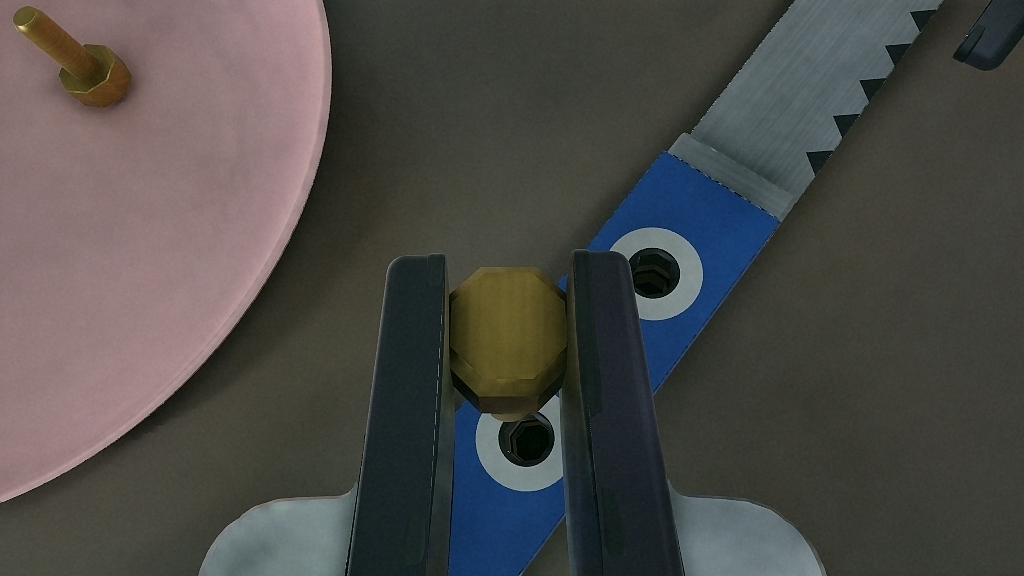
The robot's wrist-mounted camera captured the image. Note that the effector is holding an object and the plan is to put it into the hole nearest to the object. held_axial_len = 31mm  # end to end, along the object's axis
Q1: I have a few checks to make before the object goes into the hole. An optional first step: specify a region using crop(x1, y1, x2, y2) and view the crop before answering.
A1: crop(400, 280, 600, 480)
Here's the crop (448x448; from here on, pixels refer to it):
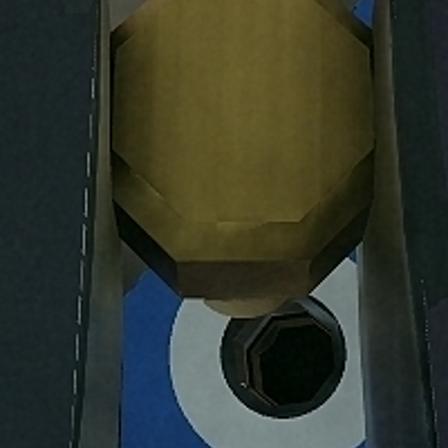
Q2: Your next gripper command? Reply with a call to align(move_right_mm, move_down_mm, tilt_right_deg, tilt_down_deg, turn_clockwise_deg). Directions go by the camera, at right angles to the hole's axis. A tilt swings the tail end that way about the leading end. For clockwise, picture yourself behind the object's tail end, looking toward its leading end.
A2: align(-0.9, 3.0, -7, 8, 0)
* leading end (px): [243, 268]
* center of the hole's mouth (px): [282, 352]
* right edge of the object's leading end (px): [297, 269]
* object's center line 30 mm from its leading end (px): [242, 104]
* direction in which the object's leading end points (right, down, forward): [0.00, 0.43, 0.90]
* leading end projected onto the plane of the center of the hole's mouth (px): [291, 319]
